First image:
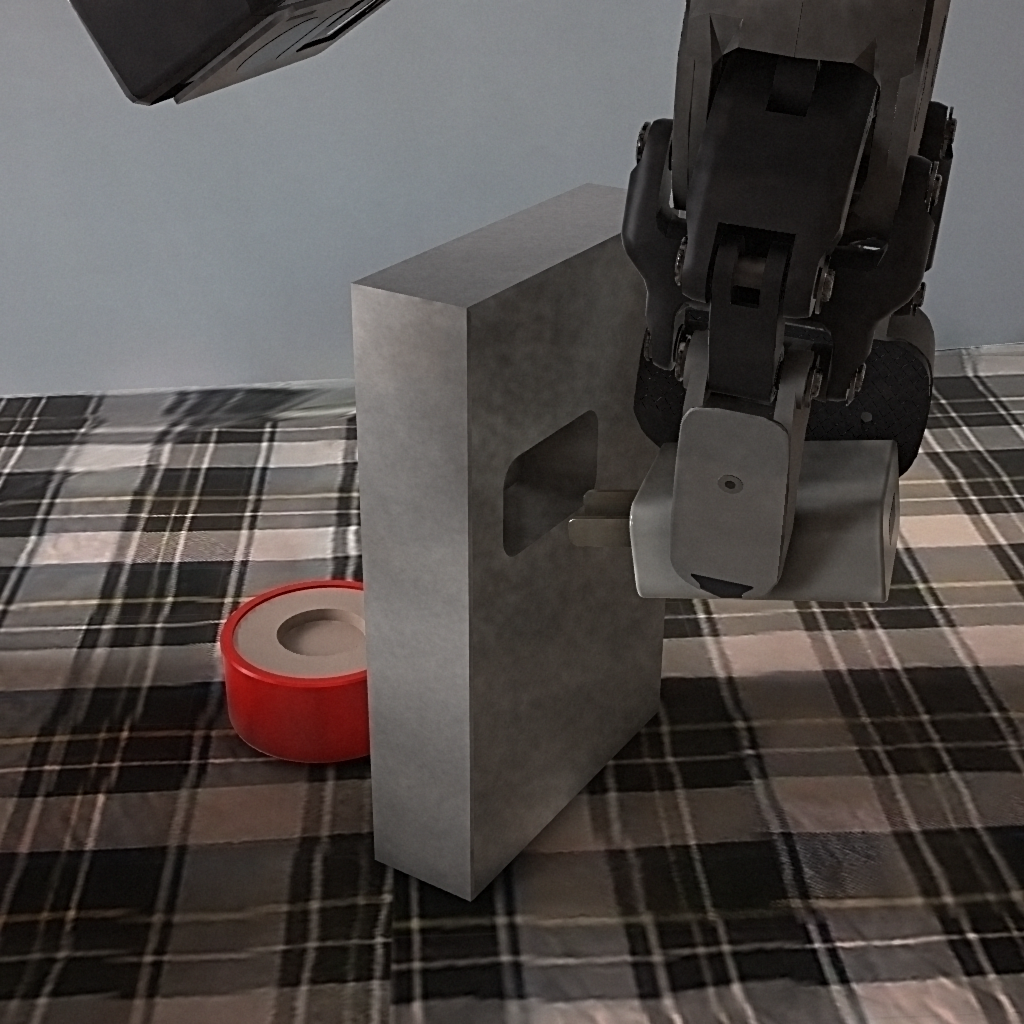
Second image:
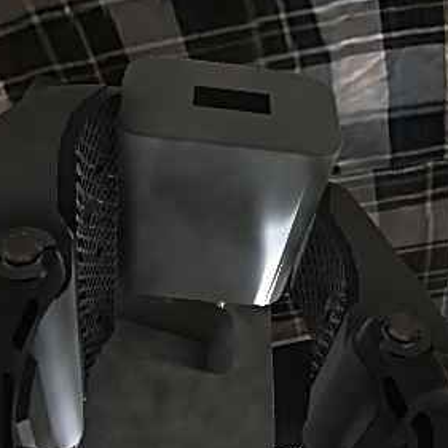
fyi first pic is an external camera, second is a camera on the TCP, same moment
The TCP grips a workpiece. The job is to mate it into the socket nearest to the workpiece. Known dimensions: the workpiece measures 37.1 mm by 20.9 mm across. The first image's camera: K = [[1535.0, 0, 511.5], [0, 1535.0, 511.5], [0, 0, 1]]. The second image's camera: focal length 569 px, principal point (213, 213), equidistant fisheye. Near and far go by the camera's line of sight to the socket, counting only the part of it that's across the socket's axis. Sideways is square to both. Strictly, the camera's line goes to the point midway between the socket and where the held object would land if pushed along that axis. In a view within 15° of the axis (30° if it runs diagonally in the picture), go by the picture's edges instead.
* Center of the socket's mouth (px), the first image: (552, 481)
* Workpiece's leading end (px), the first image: (577, 517)
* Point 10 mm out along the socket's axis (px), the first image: (593, 493)
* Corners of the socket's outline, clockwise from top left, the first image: (503, 465), (599, 403), (595, 496), (502, 565)
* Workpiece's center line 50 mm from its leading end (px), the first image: (820, 518)
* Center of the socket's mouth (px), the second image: (164, 323)
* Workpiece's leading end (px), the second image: (194, 296)
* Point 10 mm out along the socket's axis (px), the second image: (178, 301)
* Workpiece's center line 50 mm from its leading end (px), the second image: (221, 157)
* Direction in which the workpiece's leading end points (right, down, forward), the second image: [-0.12, 0.62, 0.77]
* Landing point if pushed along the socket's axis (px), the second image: (182, 315)
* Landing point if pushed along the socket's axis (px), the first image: (540, 507)
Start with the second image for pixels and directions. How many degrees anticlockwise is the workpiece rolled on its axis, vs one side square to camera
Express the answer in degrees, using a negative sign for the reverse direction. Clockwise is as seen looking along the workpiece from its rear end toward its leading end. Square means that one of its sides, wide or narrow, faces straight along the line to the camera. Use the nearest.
6.0
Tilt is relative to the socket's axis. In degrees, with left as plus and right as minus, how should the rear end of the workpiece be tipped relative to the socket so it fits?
-11.2°
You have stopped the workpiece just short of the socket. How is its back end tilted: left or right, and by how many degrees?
Left, 11.2°
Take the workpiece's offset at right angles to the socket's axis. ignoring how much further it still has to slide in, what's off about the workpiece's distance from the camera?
it's too far
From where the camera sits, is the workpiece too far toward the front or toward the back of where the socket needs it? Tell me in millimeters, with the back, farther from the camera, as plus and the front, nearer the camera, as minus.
+5.5 mm
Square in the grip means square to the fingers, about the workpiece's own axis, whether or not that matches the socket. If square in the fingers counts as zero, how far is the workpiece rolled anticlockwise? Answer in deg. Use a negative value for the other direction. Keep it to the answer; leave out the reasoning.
1.2
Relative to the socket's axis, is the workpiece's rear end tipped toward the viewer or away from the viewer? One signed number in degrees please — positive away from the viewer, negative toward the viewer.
-13.6
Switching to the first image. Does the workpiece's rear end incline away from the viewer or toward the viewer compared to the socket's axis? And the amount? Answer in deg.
Away, 9.4°
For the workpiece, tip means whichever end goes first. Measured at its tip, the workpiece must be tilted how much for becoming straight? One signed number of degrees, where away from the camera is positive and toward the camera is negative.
+9.4°
